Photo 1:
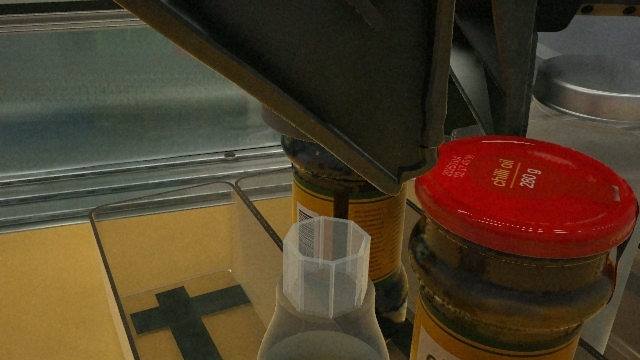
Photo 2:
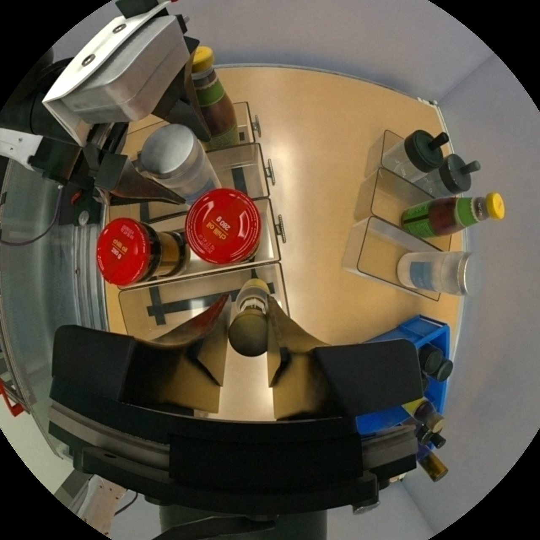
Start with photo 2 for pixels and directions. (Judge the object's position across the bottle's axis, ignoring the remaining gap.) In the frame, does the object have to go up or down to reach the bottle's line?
It has to go up in the frame.
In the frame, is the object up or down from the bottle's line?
It's down from the line in the frame.
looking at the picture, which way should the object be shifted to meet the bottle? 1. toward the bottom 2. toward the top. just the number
2
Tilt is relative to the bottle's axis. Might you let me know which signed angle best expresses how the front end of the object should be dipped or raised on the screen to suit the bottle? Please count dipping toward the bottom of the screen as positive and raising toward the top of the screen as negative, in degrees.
-4°
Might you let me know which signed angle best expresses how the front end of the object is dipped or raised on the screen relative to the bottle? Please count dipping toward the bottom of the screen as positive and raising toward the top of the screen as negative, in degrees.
+4°
